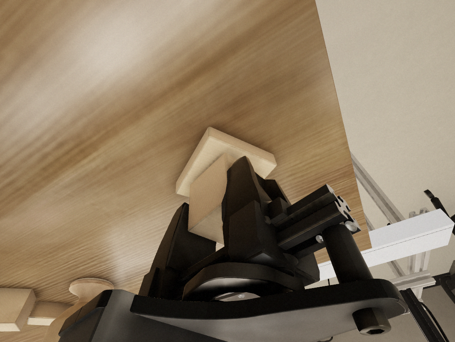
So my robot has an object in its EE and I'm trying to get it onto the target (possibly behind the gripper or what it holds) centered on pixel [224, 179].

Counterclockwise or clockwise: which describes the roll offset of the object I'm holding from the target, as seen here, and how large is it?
Clockwise, 12°.
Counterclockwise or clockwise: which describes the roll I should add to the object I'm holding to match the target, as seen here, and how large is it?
Counterclockwise, 12°.
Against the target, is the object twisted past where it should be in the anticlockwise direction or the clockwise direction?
clockwise
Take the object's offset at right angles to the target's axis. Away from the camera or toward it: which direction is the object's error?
Toward the camera.
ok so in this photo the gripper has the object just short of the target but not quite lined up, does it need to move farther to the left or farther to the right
farther to the left
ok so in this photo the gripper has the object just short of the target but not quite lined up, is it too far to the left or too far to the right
too far to the right
